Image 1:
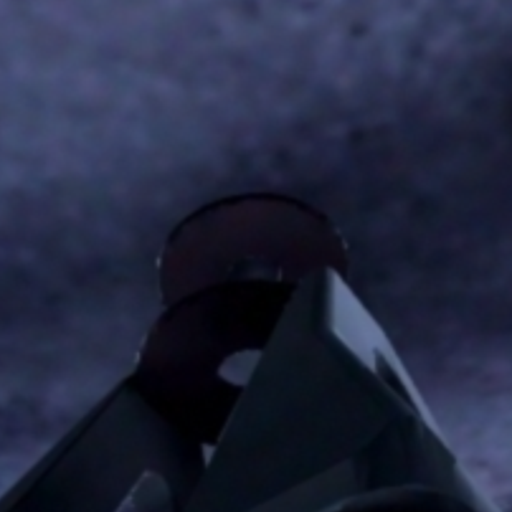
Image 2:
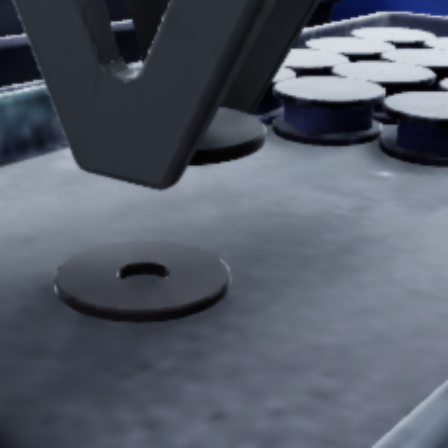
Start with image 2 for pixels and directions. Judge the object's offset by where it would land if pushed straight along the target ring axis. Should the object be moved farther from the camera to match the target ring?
Yes
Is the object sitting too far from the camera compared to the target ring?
No
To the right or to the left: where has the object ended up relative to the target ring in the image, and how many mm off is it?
To the right, 4.9 mm
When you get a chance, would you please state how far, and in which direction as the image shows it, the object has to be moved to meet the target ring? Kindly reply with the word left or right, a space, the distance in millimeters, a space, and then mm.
left 4.9 mm
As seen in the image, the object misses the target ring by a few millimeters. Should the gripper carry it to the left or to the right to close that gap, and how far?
To the left, 4.9 mm
